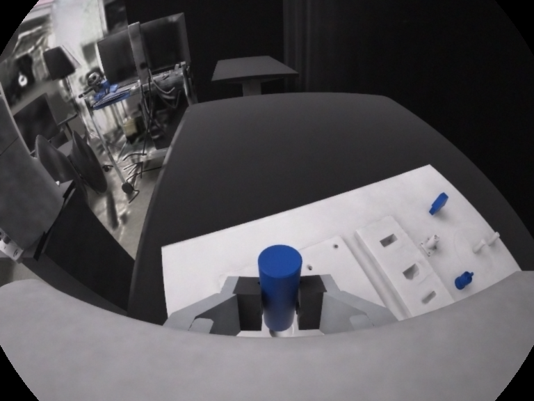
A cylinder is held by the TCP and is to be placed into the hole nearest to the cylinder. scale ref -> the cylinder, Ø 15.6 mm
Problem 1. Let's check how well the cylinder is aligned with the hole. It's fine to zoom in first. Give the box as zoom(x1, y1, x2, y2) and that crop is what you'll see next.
zoom(220, 230, 340, 350)
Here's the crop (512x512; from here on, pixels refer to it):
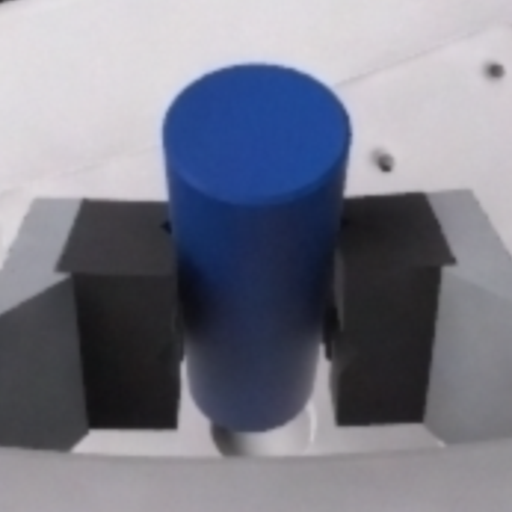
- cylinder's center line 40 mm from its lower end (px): (255, 191)
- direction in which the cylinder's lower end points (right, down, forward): [0.03, 0.84, 0.54]
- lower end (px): (251, 378)
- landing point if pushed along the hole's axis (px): (247, 421)
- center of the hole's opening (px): (263, 422)
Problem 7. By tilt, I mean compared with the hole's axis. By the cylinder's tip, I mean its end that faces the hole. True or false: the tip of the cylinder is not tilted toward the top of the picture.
True
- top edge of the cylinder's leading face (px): (249, 325)
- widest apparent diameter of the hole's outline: 105 px
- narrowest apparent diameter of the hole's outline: 97 px
